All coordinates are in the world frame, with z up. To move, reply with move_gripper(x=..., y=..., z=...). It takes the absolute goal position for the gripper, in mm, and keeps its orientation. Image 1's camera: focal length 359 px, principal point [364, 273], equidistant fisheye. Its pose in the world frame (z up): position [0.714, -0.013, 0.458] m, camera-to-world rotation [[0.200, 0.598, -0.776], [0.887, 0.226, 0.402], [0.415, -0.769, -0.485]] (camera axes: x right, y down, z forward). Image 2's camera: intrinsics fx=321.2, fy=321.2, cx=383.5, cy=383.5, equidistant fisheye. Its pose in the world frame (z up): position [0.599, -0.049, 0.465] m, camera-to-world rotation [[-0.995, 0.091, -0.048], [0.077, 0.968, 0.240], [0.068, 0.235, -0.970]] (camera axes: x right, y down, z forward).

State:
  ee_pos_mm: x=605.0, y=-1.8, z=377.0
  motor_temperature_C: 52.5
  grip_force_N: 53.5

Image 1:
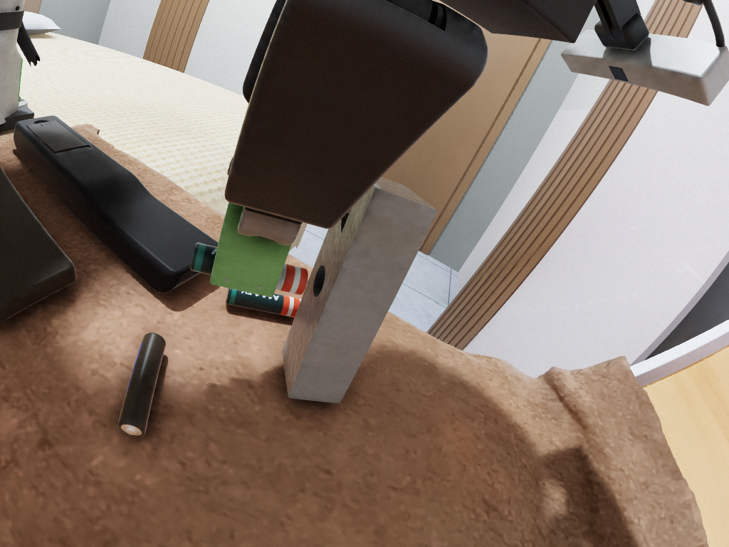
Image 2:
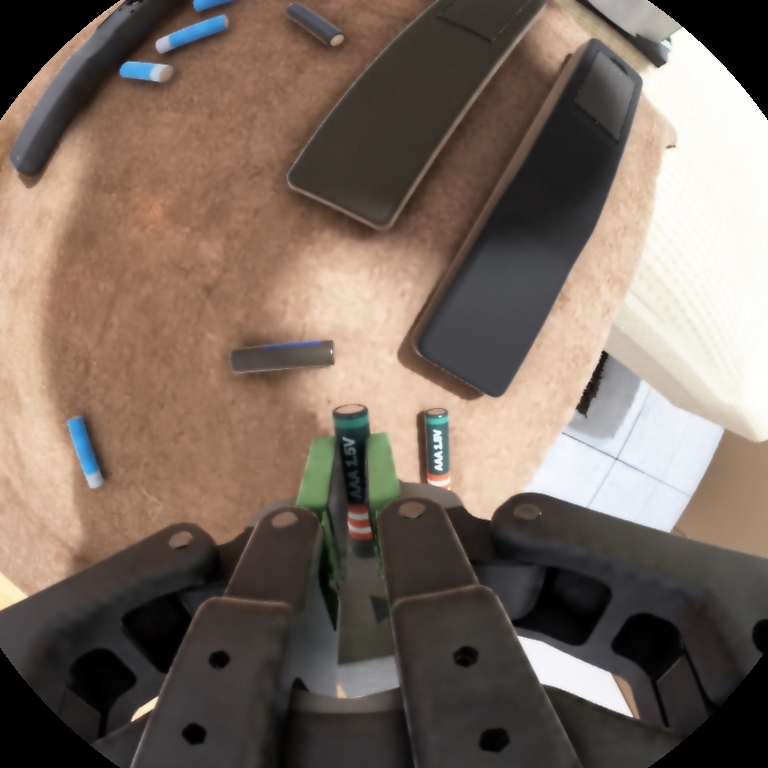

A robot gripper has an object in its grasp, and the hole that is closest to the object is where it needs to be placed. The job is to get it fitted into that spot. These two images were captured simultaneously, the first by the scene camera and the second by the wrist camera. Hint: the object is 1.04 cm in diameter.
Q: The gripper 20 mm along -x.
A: move_gripper(x=585.0, y=-1.8, z=377.0)
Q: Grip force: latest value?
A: 53.5 N
